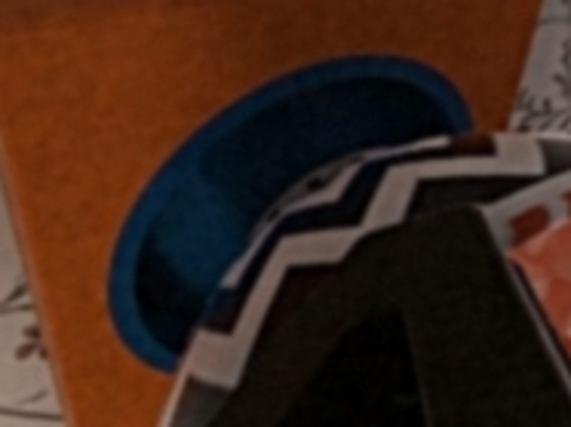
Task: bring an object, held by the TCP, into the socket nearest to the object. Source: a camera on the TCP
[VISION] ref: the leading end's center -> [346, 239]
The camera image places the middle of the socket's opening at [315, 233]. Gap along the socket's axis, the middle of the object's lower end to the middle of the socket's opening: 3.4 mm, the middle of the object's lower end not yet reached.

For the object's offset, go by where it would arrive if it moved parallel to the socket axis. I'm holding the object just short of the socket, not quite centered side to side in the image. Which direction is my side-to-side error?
Rightward.

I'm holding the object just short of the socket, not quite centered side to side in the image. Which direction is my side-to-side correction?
Leftward.

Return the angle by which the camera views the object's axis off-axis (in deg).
55

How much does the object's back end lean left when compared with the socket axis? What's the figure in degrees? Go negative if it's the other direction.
3

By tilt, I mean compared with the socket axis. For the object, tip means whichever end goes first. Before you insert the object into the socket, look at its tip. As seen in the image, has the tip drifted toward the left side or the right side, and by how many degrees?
The right side, 3 degrees

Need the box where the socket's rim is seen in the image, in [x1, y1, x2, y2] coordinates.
[133, 76, 459, 364]

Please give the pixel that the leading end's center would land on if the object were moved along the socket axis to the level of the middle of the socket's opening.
[338, 229]

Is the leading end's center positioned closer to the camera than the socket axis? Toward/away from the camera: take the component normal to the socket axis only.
no

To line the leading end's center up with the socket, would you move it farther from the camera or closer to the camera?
closer
